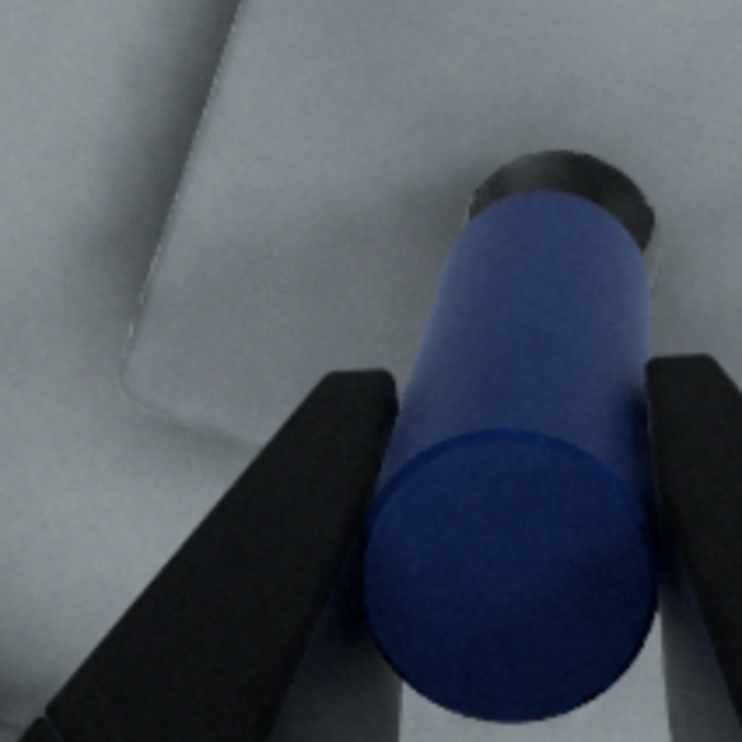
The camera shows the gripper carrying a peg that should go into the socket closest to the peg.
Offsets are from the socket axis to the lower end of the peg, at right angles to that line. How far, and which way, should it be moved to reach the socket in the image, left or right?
1 mm right
